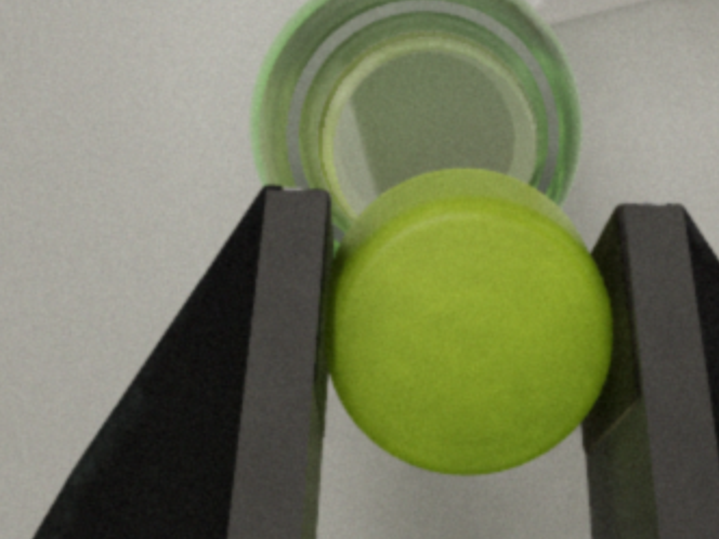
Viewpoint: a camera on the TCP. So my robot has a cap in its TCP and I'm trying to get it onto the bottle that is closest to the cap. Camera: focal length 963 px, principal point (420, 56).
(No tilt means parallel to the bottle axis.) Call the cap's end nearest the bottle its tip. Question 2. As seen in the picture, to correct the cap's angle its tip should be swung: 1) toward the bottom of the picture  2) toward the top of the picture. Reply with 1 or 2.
1
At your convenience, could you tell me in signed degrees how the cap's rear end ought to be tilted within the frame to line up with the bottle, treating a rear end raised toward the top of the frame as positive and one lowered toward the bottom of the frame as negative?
+7.7°
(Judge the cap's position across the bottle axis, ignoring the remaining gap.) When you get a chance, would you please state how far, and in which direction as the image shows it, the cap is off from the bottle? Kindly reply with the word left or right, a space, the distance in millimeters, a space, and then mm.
right 2 mm
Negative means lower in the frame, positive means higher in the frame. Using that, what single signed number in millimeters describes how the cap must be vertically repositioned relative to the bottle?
+15 mm
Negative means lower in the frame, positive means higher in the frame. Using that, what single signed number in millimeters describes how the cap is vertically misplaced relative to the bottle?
-15 mm
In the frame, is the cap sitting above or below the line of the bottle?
Below
